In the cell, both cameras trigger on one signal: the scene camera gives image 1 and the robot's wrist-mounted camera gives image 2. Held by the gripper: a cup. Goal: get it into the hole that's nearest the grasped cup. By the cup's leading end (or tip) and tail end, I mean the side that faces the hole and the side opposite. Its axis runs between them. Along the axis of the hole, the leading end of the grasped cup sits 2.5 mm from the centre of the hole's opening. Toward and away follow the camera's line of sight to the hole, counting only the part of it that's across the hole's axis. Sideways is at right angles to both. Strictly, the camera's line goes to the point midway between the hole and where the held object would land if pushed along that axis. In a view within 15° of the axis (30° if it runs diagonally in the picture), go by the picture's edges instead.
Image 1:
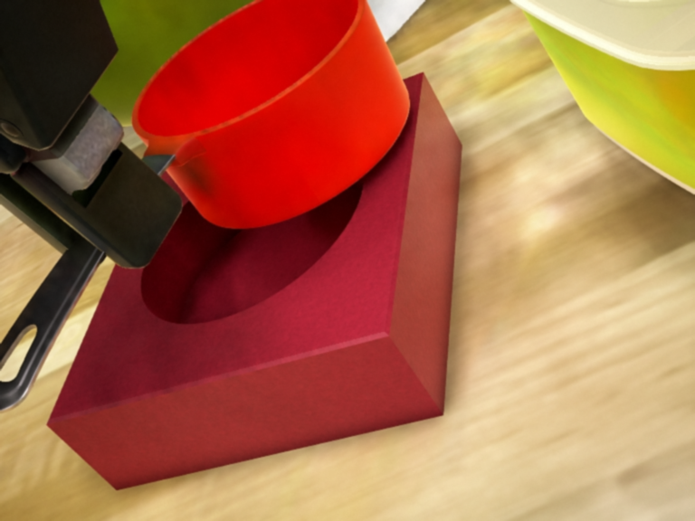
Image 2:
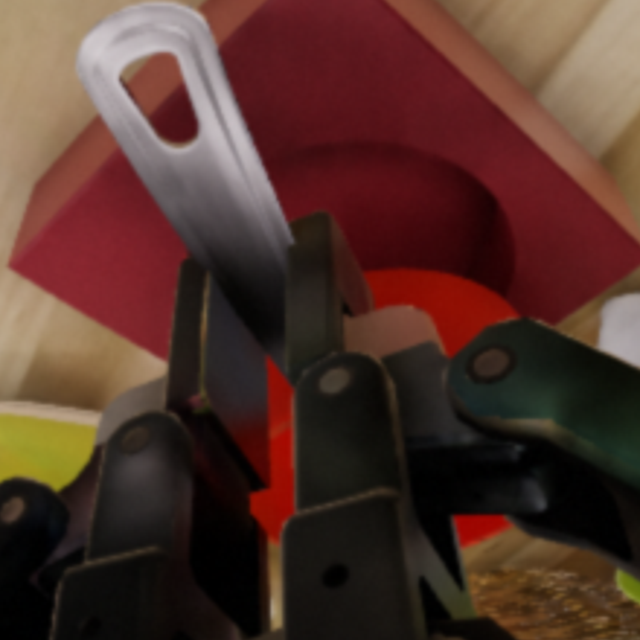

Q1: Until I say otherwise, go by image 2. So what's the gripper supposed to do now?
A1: Tilt the cup's tail end 2.1 degrees toward the camera, pivoting on its leading end. Move the cup 4.7 mm left and 28.6 mm toward the camera. Then guide it straight in.
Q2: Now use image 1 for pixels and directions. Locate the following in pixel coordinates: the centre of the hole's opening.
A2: (249, 225)
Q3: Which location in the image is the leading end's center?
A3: (302, 150)
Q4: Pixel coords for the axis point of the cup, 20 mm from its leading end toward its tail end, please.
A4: (269, 95)
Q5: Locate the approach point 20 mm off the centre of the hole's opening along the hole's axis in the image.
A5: (211, 174)
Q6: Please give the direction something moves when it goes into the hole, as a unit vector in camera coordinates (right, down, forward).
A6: [0.46, 0.68, 0.57]
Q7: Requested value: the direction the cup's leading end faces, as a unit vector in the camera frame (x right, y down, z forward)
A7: [0.44, 0.71, 0.55]
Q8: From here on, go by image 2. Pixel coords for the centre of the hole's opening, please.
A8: (351, 278)
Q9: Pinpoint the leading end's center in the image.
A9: (383, 368)
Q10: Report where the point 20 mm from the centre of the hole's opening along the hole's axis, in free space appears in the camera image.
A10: (358, 346)
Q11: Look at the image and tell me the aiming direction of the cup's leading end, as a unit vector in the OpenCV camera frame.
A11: [-0.15, -0.60, 0.78]
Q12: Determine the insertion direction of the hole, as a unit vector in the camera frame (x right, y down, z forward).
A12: [-0.15, -0.57, 0.81]
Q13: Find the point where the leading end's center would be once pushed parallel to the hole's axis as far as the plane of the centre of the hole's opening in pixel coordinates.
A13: (382, 360)
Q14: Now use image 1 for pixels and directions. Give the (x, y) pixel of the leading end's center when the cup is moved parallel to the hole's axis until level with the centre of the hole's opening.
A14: (306, 156)
